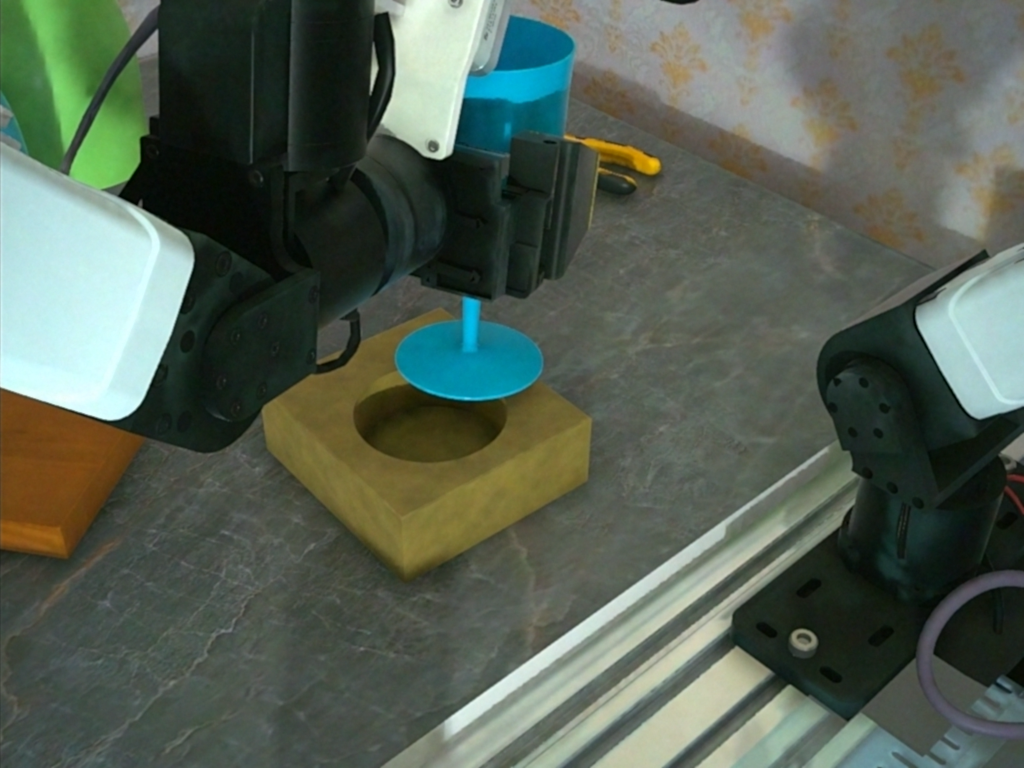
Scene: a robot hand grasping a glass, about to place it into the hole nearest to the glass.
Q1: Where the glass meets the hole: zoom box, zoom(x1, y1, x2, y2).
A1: zoom(190, 0, 750, 560)
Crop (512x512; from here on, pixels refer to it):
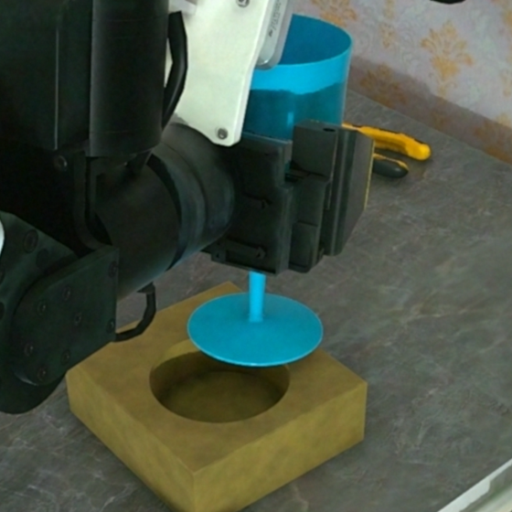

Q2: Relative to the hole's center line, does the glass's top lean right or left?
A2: Right

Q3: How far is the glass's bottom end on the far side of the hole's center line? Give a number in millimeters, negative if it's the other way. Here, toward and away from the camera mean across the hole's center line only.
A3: +19.1

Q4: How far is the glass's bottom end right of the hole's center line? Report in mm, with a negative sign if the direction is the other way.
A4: +20.2

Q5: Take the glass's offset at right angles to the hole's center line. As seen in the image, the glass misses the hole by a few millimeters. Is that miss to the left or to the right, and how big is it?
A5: To the right, 20.2 mm

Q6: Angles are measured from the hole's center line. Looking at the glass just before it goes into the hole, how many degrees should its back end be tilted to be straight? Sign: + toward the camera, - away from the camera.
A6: +5°

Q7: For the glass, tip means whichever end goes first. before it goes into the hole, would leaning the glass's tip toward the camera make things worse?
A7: yes

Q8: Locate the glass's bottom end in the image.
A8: (255, 328)

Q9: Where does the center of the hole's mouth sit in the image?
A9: (220, 376)

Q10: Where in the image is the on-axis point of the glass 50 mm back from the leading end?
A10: (258, 249)

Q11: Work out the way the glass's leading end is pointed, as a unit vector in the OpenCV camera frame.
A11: [-0.06, 0.84, 0.54]

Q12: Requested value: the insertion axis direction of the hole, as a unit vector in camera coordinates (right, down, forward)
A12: [-0.01, 0.79, 0.61]

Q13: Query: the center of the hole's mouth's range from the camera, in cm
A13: 63.9 cm

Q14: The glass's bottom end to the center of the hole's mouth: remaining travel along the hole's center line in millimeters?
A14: 18.2 mm

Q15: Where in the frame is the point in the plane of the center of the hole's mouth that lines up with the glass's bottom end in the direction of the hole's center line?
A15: (255, 354)

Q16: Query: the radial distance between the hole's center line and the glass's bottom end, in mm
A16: 27.8 mm
